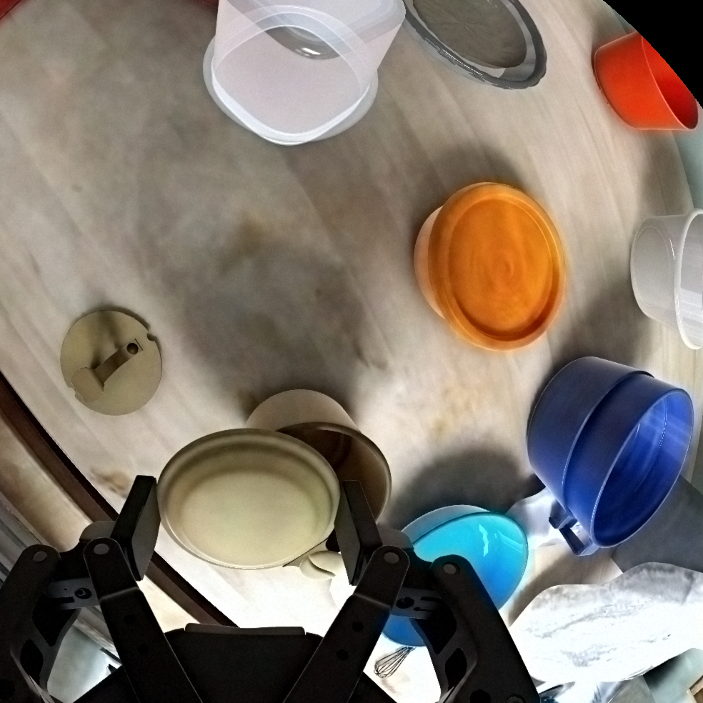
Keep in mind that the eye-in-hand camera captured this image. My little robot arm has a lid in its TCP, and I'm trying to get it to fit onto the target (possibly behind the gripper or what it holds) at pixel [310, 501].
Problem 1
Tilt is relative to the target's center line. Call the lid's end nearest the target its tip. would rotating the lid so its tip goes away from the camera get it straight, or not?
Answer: yes
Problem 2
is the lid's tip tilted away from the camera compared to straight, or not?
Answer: no
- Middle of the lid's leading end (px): (248, 508)
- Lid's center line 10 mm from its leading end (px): (247, 525)
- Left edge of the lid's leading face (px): (159, 514)
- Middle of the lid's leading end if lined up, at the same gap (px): (311, 506)
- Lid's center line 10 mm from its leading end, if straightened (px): (248, 524)
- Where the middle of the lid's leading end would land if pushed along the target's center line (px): (248, 502)
